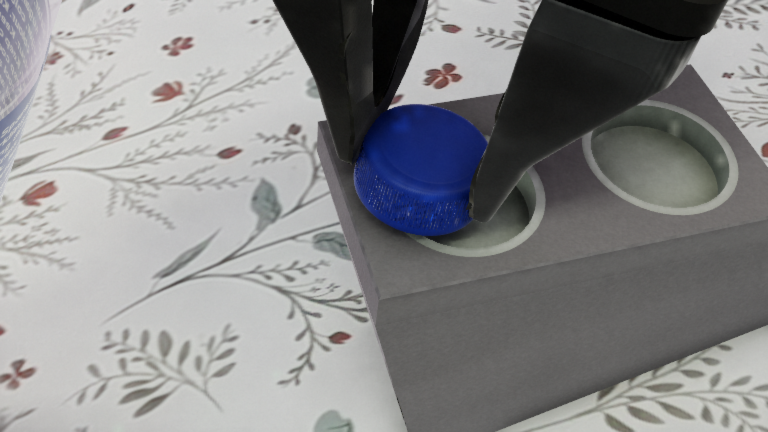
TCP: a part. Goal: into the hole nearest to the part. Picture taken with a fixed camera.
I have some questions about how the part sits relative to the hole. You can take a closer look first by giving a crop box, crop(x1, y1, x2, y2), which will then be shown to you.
crop(240, 0, 660, 420)
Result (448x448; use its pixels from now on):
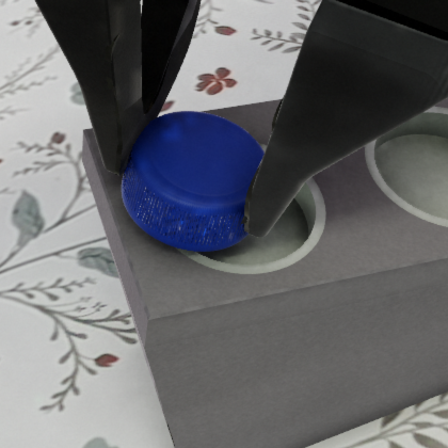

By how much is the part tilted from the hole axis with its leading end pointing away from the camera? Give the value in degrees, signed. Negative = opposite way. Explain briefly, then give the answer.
Leading end at (190,197)
10 mm back along its center line: (200,164)
If it were straight, that would be at (195,165)
The difference has a component of 2.0 px further from the camera
At about 3.53 px/mm, that's 2.0 / 3.53 = 0.6 mm
Its rear end leans asin(0.6 / 10) = 3° that way, so its leading end points nearer to the camera
So: -3

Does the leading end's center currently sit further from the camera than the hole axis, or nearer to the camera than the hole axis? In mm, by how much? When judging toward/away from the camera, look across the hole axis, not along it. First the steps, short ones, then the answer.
Leading end at (190,197), hole at (237,202)
Gap along the axis ≈ 2.7 mm
Pushed straight in, it lands at (188,205)
Its miss has a component of 12.8 px nearer to the camera
Scale that way ≈ 3.45 px/mm
Offset = 12.8 / 3.45 = 3.7 mm
So: 3.7 mm nearer

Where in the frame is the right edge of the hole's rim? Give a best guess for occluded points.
(315,217)

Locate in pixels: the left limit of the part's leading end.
(122,179)

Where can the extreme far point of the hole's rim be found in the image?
(247,147)

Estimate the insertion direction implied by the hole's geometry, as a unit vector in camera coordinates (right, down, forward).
[-0.08, 0.62, 0.78]

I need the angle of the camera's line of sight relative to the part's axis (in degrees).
45

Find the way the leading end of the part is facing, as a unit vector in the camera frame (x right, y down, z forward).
[-0.18, 0.64, 0.74]

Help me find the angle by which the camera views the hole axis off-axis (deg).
42
